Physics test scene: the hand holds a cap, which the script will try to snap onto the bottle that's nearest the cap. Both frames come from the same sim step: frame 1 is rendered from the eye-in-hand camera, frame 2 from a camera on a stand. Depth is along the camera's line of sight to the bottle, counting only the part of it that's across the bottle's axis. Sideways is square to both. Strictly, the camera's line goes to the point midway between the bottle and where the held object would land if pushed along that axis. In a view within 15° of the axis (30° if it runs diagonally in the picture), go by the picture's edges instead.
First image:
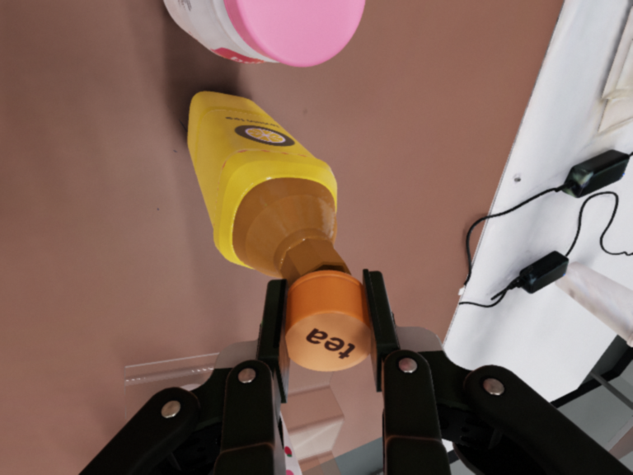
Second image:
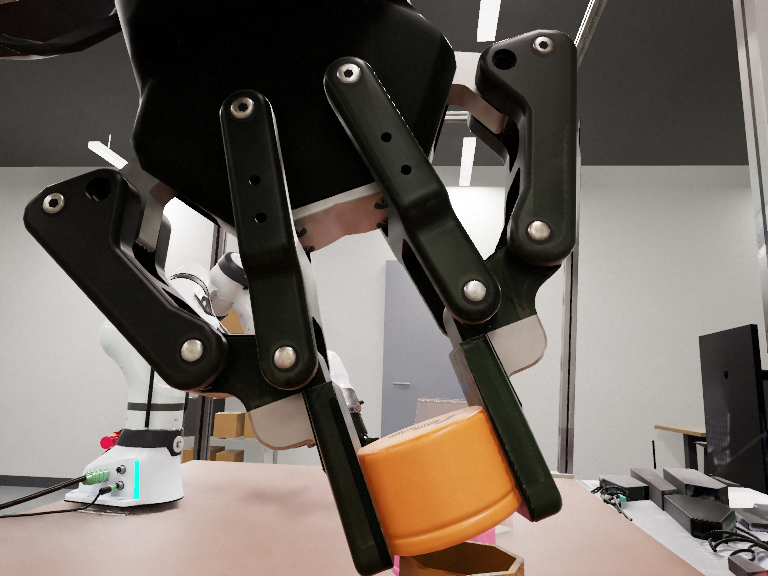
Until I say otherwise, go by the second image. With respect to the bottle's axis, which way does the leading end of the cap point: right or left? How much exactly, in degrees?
22 deg right
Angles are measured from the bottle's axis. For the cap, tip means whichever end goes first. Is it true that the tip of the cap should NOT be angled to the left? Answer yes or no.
no
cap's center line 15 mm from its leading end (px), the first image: x=328, y=330
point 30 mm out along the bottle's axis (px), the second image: x=462, y=409
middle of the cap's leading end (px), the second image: x=453, y=523
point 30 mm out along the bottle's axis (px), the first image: x=360, y=343
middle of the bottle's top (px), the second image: x=461, y=555
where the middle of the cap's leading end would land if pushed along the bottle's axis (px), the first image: x=319, y=289
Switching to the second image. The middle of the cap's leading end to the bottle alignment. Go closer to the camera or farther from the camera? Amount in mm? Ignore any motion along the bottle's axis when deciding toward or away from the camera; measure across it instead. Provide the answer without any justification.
0.6 mm farther
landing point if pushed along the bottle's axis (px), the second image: x=453, y=556
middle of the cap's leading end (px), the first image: x=326, y=299
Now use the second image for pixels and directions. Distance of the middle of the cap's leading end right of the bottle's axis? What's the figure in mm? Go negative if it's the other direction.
-1.7
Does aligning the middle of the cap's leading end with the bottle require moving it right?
yes
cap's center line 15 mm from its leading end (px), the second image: x=428, y=454
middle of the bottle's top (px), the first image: x=324, y=287
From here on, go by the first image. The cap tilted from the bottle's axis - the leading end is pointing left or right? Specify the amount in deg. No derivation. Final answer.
20 deg right
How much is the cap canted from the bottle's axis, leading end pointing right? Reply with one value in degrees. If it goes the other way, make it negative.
20
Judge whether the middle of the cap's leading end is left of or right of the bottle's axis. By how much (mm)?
1.8 mm left
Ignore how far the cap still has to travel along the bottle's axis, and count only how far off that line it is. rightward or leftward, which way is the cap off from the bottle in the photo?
leftward
